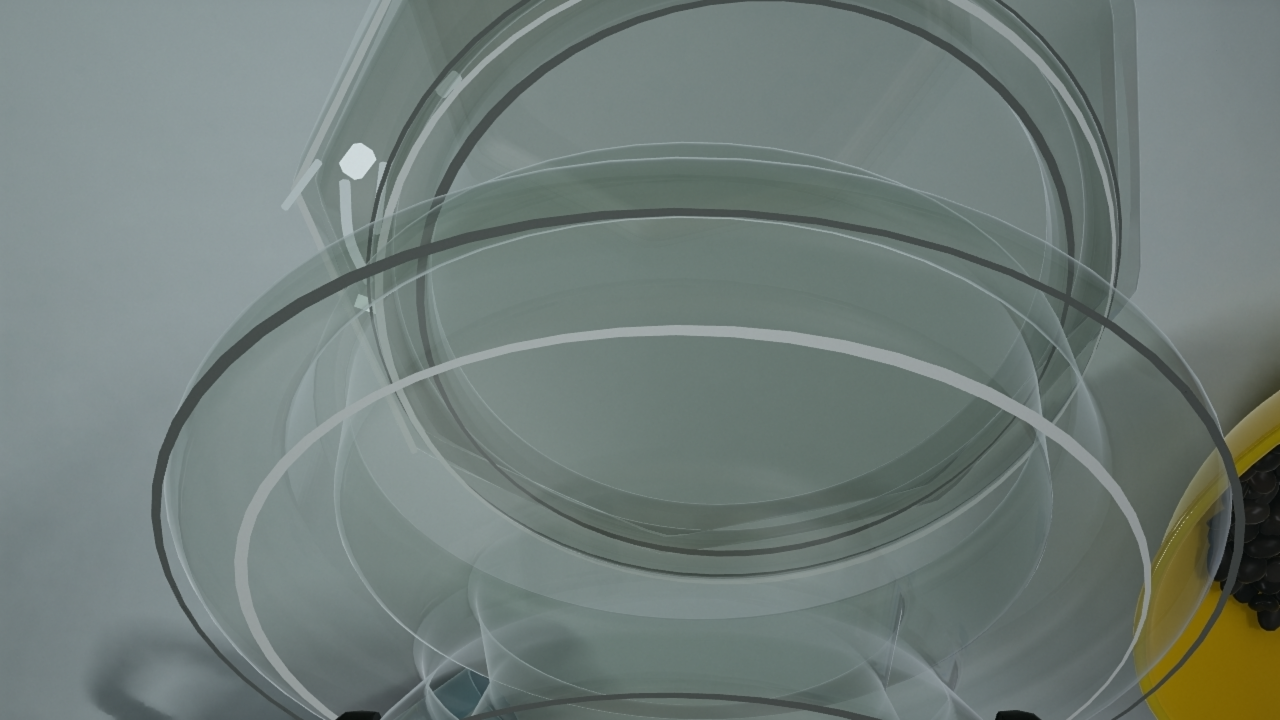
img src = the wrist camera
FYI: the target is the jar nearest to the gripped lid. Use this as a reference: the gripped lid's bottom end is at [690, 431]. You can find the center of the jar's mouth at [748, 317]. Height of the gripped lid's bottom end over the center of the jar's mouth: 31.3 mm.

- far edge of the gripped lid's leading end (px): [730, 627]
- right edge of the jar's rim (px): [1076, 271]
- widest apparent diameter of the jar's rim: 647 px
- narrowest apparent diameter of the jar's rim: 544 px
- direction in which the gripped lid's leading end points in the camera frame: [0.04, -0.73, 0.68]
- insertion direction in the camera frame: [-0.03, -0.57, 0.82]
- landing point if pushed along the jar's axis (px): [675, 277]
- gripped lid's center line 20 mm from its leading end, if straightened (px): [703, 565]
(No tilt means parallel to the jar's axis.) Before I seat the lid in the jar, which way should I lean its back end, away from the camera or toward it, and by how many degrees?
Toward the camera, by 12 degrees.
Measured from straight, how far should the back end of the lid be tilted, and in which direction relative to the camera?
12°, toward the camera
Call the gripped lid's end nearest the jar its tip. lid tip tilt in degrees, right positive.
5
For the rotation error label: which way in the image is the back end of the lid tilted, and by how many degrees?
Left, 5°
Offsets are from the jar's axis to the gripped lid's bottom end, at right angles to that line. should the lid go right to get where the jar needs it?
yes
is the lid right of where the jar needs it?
no
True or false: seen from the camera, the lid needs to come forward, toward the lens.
False
